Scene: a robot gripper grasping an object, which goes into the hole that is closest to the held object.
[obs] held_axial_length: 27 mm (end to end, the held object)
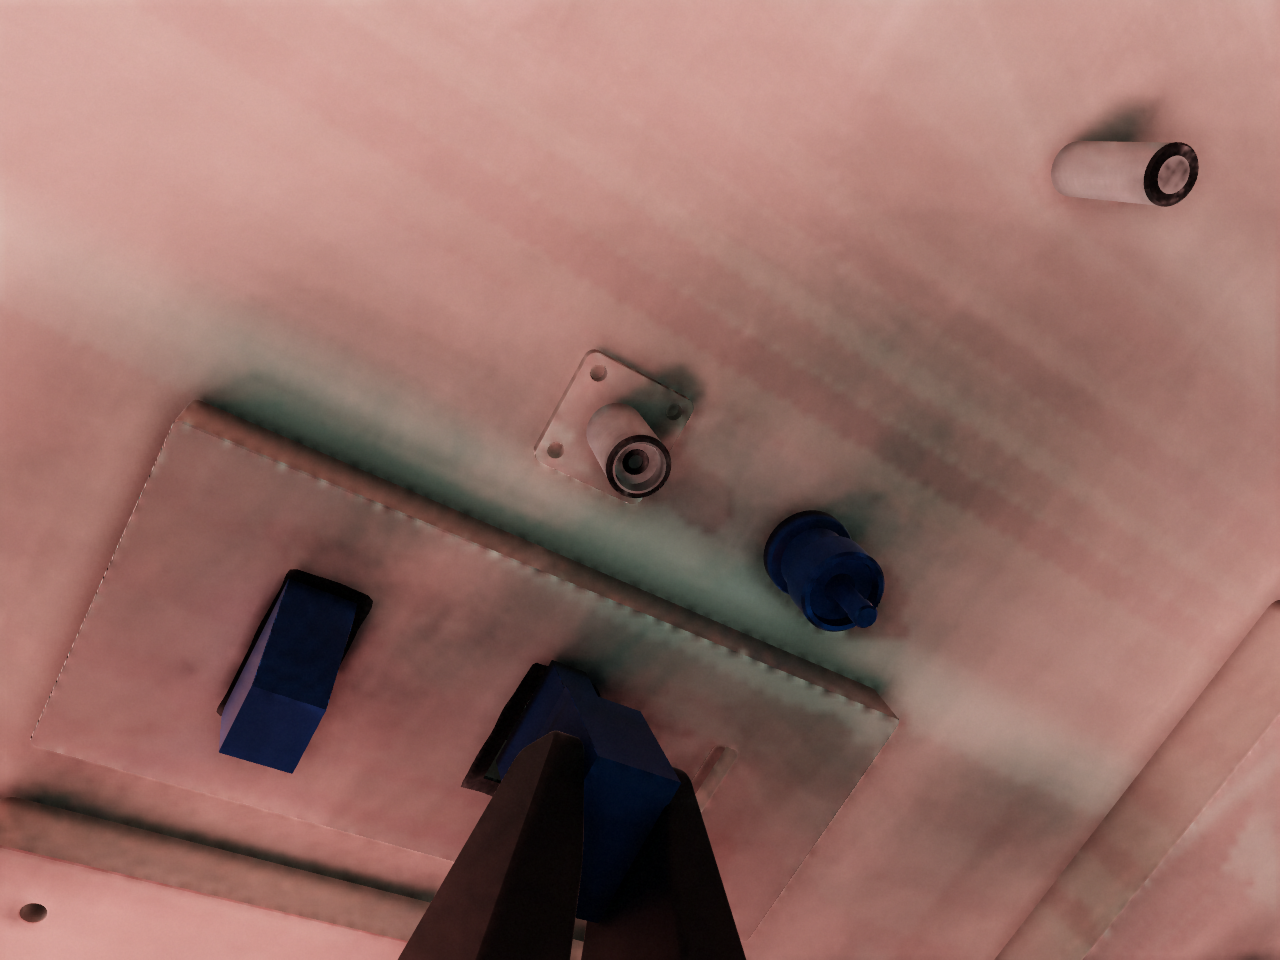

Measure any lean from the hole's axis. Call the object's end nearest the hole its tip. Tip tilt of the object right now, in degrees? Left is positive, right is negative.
+5°

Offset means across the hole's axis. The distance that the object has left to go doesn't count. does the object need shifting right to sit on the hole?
no

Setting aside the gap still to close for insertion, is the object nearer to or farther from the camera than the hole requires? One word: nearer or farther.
nearer

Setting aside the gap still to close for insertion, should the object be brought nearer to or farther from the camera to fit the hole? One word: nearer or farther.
farther

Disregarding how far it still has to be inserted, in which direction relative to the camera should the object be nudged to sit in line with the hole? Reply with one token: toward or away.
away

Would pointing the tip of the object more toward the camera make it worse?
No

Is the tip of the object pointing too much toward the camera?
No
